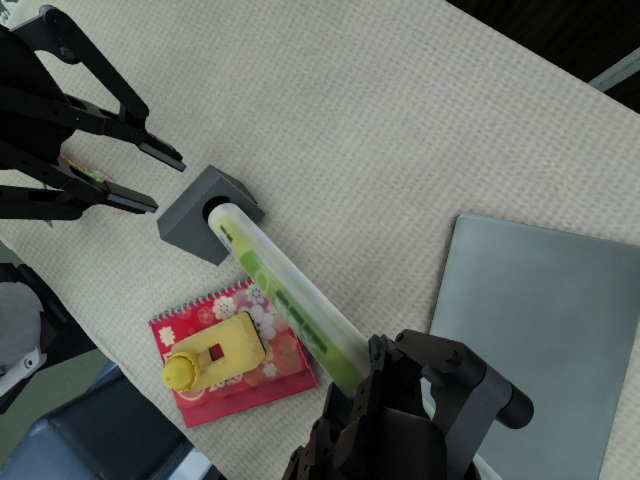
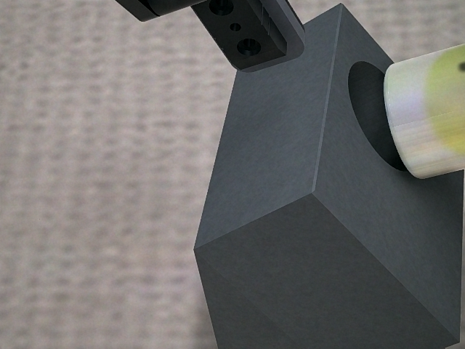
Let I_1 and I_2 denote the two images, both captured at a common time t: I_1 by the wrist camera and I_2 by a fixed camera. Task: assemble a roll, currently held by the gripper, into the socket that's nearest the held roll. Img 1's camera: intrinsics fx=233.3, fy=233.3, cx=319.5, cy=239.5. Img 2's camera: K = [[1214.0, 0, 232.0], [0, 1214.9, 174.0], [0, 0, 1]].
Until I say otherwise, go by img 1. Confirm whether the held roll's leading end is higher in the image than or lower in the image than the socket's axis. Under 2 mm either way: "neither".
lower
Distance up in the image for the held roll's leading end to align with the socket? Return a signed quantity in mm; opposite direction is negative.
4.6
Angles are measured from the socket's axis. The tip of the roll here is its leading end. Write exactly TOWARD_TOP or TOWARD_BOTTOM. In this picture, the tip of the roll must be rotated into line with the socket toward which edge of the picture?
TOWARD_BOTTOM
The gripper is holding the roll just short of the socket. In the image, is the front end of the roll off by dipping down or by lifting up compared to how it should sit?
up
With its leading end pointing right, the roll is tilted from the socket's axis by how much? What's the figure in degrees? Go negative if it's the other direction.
-8
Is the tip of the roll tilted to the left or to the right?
The tip is tilted to the left.
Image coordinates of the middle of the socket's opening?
(220, 212)
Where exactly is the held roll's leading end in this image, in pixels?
(224, 216)
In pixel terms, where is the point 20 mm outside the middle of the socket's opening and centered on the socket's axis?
(226, 219)
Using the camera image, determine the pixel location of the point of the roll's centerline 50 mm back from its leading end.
(247, 243)
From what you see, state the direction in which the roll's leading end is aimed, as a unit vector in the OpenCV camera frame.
[-0.67, -0.59, 0.46]
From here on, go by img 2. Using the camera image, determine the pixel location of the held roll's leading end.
(403, 122)
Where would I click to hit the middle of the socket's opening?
(384, 115)
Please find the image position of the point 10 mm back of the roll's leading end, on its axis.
(433, 114)
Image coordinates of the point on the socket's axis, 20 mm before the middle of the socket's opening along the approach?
(436, 89)
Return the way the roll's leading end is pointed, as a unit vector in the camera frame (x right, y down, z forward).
[-0.89, 0.23, 0.40]
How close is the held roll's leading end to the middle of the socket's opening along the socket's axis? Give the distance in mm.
4.3 mm
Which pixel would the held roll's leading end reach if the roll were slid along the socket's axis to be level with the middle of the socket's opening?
(392, 128)
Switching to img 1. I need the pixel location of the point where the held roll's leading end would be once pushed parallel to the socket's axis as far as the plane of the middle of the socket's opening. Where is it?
(223, 215)
